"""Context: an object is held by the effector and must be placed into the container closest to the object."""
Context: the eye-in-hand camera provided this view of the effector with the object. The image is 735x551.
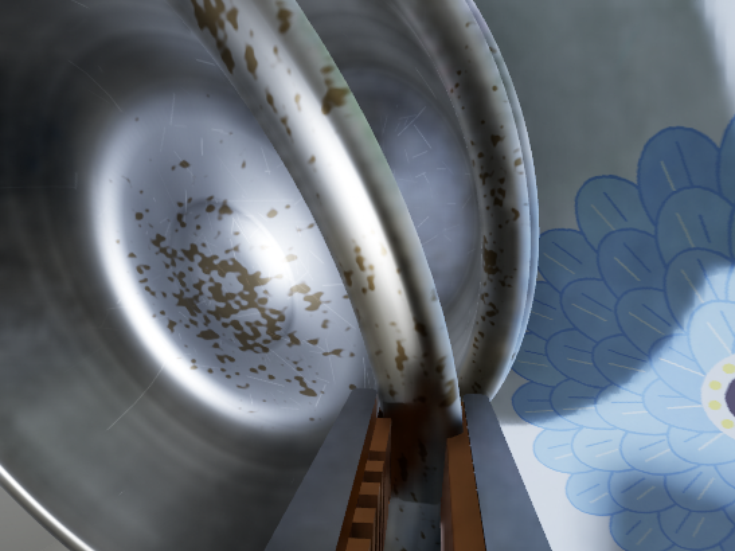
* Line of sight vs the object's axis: 51 deg
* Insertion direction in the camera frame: [0.55, -0.33, 0.76]
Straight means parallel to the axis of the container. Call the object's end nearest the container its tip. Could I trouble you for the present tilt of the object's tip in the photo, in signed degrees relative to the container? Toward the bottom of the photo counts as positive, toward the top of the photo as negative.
-5°
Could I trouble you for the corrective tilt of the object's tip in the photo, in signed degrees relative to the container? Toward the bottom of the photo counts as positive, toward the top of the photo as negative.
+5°
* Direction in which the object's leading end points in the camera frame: [0.39, -0.40, 0.83]
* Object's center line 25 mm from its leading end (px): (161, 309)
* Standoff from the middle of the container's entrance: 20.1 mm
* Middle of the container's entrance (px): (269, 232)
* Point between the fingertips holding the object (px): (417, 435)
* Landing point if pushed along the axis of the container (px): (283, 264)
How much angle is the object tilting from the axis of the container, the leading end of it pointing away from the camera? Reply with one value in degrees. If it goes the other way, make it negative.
10
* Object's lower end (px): (232, 279)
